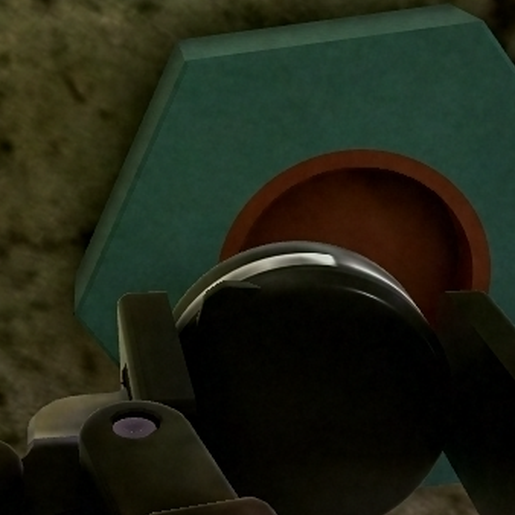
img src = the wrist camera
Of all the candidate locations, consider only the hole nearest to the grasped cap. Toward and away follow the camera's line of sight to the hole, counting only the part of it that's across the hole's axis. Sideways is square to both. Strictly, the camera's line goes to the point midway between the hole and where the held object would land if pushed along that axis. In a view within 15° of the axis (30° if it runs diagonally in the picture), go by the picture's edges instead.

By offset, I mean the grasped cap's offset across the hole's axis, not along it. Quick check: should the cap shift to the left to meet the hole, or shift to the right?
It should shift to the right.
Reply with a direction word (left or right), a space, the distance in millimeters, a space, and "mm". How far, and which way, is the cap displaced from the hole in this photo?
left 14.8 mm
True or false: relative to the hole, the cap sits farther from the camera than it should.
False
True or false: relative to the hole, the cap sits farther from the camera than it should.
False
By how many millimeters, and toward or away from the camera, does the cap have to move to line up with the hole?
8.5 mm away from the camera.
